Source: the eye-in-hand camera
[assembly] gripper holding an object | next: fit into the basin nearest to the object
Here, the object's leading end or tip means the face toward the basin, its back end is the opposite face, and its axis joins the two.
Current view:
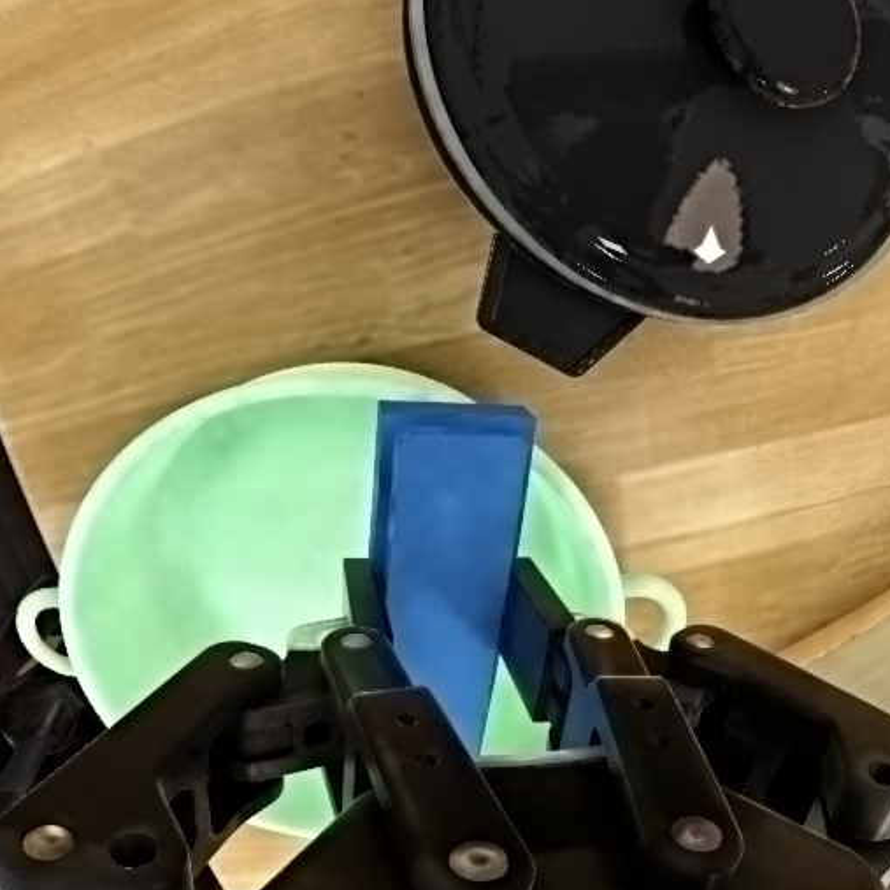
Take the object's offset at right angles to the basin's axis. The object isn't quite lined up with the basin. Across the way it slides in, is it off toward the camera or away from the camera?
toward

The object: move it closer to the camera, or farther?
Farther

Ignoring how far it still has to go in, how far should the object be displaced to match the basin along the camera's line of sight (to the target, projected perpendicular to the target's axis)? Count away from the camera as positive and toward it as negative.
+27 mm

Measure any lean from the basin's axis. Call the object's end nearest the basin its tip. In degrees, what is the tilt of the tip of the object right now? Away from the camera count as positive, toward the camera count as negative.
+3°

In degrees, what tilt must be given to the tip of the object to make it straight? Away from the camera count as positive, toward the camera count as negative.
-3°

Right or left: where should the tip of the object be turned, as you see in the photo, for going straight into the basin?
right

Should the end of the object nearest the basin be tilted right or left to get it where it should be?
right

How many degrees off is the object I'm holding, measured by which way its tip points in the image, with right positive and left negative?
-8°

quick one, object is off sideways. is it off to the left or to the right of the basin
to the right
